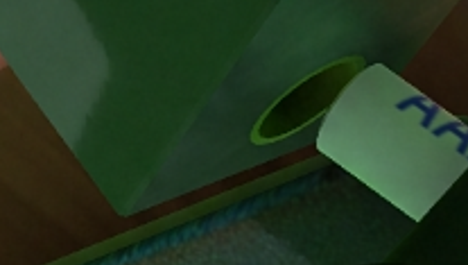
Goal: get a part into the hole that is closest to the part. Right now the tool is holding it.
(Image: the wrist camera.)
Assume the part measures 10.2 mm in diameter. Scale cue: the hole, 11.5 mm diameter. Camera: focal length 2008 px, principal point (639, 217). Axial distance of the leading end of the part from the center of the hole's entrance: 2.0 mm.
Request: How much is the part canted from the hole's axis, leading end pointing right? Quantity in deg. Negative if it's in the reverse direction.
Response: -16

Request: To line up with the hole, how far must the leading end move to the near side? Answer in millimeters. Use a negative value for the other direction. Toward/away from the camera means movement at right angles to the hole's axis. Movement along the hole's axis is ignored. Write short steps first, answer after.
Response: Leading end at (346, 103), hole at (308, 100)
Gap along the axis ≈ 2.0 mm
Pushed straight in, it lands at (333, 87)
Its miss has a component of 5.0 px to the far side
Scale that way ≈ 2.99 px/mm
Offset = 5.0 / 2.99 = 1.7 mm
Final answer: 1.7

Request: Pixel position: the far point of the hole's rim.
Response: (319, 113)

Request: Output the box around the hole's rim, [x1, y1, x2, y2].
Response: [258, 61, 357, 138]

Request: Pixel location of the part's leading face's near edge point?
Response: (337, 91)

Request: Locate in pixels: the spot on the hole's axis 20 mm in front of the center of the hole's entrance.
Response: (431, 262)
